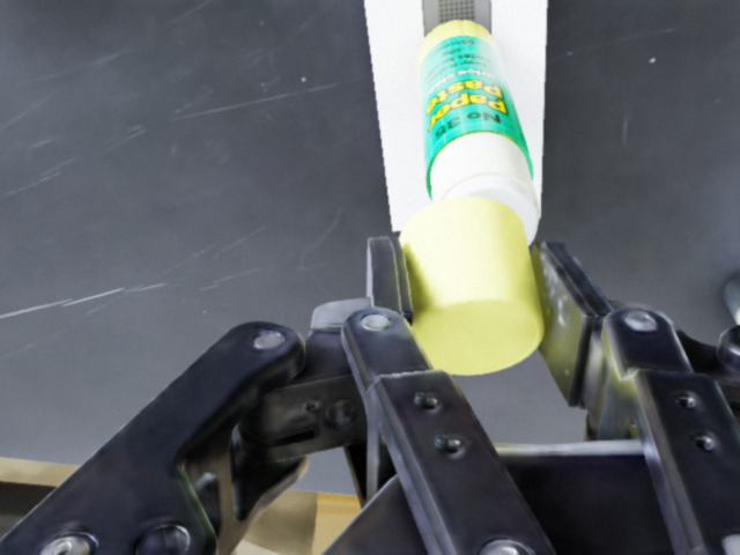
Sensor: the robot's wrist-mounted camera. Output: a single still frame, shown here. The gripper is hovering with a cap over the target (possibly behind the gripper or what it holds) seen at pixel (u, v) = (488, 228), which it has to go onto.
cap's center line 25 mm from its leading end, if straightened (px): (470, 309)
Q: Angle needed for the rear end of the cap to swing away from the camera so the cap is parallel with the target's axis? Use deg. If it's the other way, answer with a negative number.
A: -12
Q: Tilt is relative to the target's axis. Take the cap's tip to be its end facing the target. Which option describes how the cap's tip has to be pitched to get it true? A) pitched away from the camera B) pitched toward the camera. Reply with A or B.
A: A
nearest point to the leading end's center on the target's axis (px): (492, 247)
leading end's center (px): (461, 241)
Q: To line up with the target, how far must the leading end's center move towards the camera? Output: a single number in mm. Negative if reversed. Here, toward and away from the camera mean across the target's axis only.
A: -3.4
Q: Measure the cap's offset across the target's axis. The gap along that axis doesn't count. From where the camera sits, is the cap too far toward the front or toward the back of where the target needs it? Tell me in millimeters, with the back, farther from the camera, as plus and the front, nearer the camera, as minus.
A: -3.4 mm
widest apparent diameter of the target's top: 100 px
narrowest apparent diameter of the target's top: 79 px
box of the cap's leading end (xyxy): [398, 195, 524, 281]
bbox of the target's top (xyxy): [439, 186, 538, 267]
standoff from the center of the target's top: 8.2 mm
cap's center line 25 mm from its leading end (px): (472, 325)
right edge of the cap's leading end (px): (524, 231)
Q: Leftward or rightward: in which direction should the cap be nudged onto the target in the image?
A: Rightward
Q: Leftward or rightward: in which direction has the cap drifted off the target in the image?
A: Leftward
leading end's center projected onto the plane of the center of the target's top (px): (459, 222)
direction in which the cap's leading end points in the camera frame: [-0.02, -0.77, 0.64]
